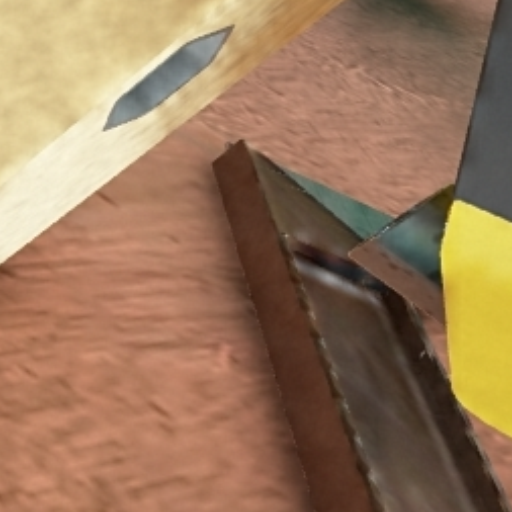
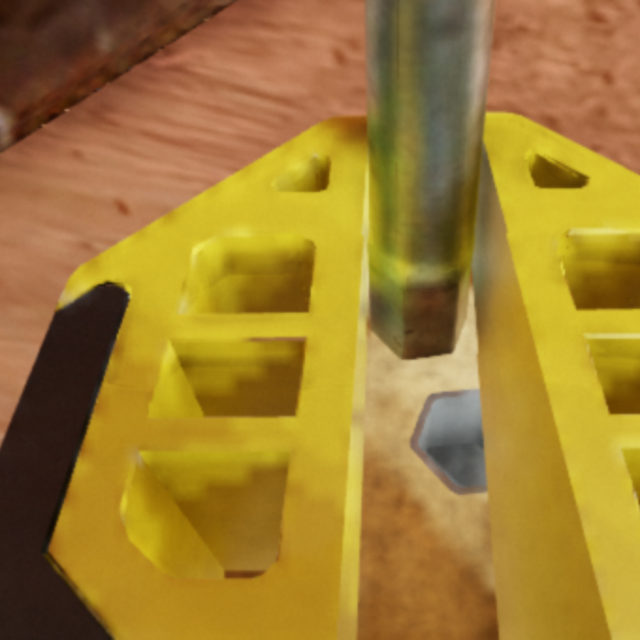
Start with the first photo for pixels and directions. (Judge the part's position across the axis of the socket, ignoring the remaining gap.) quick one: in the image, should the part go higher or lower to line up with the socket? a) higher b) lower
b
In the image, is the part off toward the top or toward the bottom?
Top
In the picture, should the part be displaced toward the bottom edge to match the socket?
Yes
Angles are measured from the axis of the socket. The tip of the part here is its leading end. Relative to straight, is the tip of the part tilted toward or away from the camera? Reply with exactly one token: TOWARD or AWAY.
TOWARD
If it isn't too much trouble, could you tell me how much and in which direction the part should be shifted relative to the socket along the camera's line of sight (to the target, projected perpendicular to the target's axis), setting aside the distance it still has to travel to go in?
10 mm toward the camera
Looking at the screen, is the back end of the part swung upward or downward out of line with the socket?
upward
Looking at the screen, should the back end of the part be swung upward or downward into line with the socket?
downward
